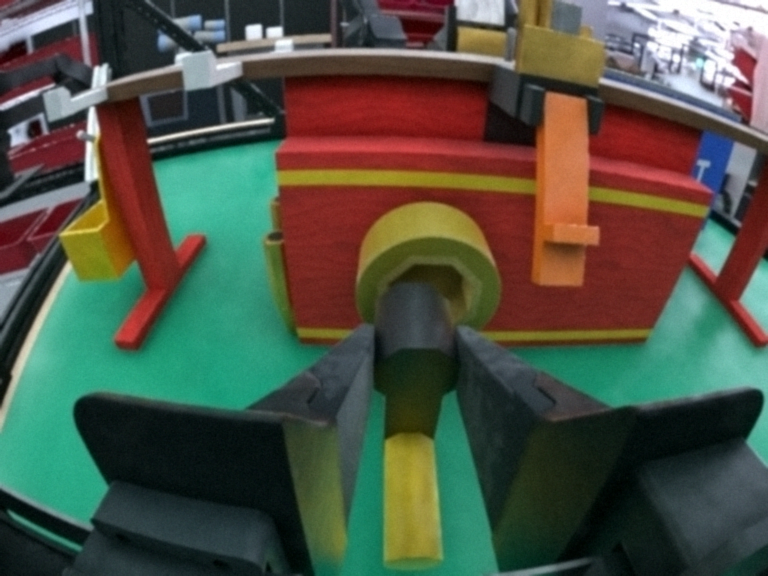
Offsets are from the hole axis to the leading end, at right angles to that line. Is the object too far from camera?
No
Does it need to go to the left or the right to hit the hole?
right
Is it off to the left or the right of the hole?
left
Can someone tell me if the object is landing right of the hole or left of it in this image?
It's landing left of it.
